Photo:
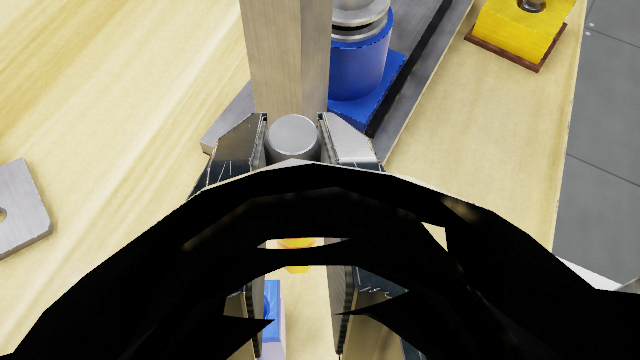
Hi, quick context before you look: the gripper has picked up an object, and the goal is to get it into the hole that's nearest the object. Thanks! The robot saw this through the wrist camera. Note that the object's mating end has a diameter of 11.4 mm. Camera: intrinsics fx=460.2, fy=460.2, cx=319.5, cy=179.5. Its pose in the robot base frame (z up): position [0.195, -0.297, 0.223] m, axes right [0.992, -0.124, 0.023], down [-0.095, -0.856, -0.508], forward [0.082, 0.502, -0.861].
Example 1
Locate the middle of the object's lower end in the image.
(297, 256)
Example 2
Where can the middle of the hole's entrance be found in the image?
(248, 309)
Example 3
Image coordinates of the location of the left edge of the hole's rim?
(228, 314)
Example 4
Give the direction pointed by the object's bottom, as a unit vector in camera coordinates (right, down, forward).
[-0.03, 0.52, 0.85]
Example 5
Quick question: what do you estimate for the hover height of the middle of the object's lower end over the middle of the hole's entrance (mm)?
35 mm
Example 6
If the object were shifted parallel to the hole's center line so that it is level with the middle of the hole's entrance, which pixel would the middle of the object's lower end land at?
(299, 289)
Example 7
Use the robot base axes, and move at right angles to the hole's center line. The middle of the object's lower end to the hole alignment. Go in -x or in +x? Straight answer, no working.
-x
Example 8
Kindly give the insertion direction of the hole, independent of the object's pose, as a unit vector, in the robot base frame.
[0.00, 0.00, -1.00]
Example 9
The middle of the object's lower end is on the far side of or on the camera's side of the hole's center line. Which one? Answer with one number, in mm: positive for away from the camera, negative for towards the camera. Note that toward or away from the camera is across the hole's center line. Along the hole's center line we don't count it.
+2
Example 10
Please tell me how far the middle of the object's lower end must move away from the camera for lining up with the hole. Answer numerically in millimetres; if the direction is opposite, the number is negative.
-2
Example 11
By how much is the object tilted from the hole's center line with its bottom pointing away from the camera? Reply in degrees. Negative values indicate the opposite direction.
-1
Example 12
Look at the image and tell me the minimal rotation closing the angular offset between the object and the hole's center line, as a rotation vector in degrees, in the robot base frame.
[1, 0, 0]
